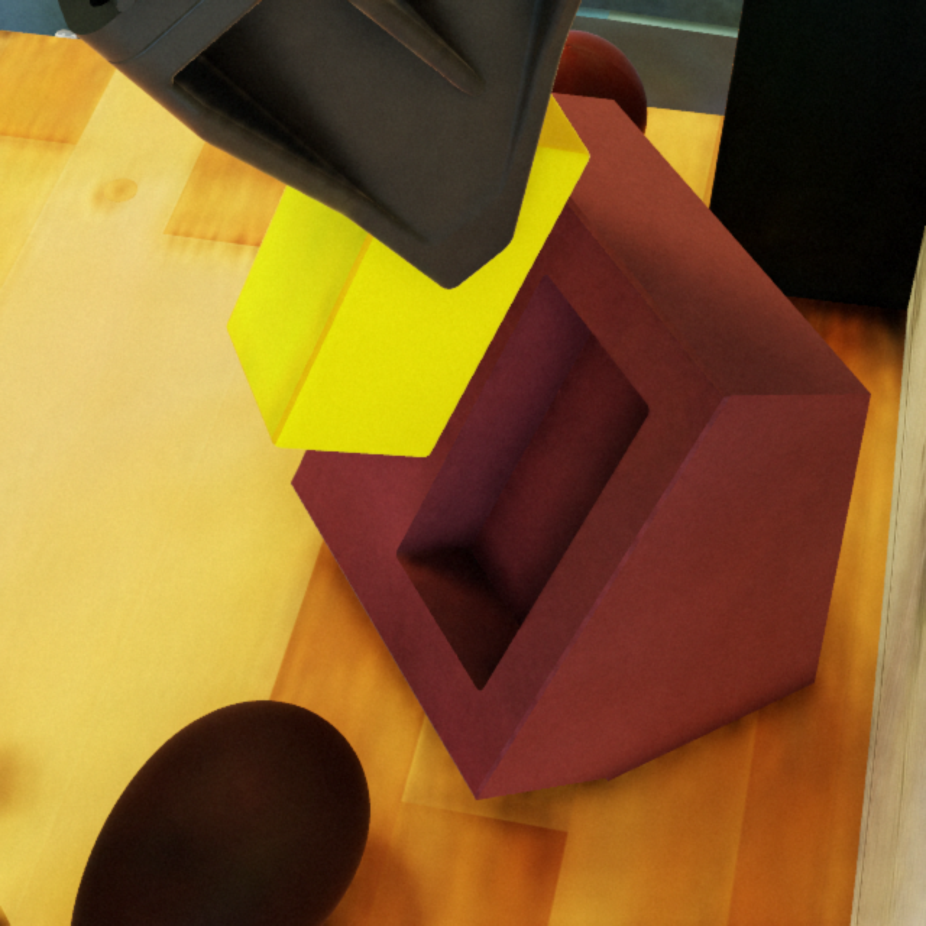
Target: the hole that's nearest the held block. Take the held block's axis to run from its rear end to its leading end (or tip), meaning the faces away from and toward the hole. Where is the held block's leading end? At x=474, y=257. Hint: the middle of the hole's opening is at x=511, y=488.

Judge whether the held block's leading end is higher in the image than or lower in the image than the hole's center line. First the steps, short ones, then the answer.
Leading end at x=474, y=257, hole at x=511, y=488
Gap along the axis ≈ 14.0 mm
Pushed straight in, it lands at x=544, y=260
Its miss has a component of 227.9 px toward the top of the picture
Scale that way ≈ 6.21 px/mm
Offset = 227.9 / 6.21 = 36.7 mm
=> higher

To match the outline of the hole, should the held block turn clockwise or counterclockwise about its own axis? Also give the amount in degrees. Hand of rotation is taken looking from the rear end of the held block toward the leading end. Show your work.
Across its leading end, its midline runs from x=401, y=399 to x=557, y=97
Matched to the hole, that would run from x=403, y=402 to x=555, y=94
So it's rolled about 1° clockwise
=> counterclockwise, 1°

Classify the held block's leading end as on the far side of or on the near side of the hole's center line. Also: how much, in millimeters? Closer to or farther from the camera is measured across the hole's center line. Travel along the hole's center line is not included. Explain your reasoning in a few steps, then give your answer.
Leading end at x=474, y=257, hole at x=511, y=488
Gap along the axis ≈ 14.0 mm
Pushed straight in, it lands at x=544, y=260
Its miss has a component of 33.0 px to the near side
Scale that way ≈ 3.9 px/mm
Offset = 33.0 / 3.9 = 8.5 mm
=> near side, 8.5 mm

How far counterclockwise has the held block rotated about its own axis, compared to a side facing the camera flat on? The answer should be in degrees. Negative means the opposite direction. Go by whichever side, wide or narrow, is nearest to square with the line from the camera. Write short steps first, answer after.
Across its leading end, its midline runs from x=401, y=399 to x=557, y=97
Square to the camera, that would run from x=450, y=448 to x=500, y=62
So it's rolled about 35° clockwise
=> -35

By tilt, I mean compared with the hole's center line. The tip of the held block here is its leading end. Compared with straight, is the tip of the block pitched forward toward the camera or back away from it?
The tip is pitched forward toward the camera.

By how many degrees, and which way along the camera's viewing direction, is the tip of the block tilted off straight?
6° toward the camera

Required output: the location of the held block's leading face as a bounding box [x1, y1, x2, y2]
[374, 42, 595, 460]

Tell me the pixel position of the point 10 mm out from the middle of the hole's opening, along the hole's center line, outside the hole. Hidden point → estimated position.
x=462, y=490

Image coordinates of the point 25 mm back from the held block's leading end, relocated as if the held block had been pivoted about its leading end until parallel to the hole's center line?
x=339, y=251
